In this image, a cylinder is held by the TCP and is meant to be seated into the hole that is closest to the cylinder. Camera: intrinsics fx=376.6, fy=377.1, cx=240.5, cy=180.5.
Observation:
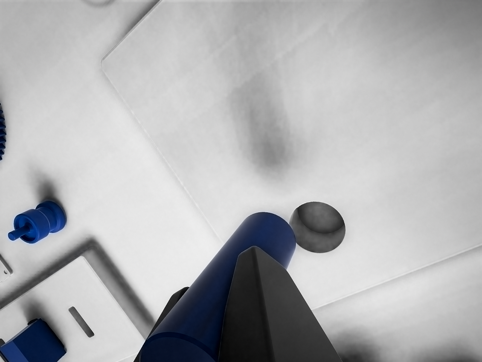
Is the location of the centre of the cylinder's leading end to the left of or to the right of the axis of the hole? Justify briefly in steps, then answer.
Leading end at (267, 238), hole at (316, 227)
Gap along the axis ≈ 15.9 mm
Pushed straight in, it lands at (280, 216)
Its miss has a component of 37.8 px to the left
Scale that way ≈ 3.31 px/mm
Offset = 37.8 / 3.31 = 11.4 mm
So: left

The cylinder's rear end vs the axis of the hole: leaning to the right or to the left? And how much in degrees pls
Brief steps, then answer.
Leading end at (267, 238)
30 mm back along its center line: (227, 304)
If it were straight, that would be at (228, 305)
The difference has a component of 1.0 px to the left
At about 4.99 px/mm, that's 1.0 / 4.99 = 0.2 mm
Its rear end leans asin(0.2 / 30) = 0° that way
So: 0 deg

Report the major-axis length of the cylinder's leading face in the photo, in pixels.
60

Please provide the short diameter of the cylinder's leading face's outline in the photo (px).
51

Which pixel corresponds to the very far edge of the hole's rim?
(305, 249)

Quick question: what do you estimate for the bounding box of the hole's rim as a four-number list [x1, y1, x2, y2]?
[289, 201, 345, 252]

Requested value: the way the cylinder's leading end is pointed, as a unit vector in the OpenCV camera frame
[0.33, -0.30, 0.90]

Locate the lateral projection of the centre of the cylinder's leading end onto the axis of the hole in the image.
(308, 252)

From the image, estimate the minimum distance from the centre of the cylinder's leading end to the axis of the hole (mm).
11.5
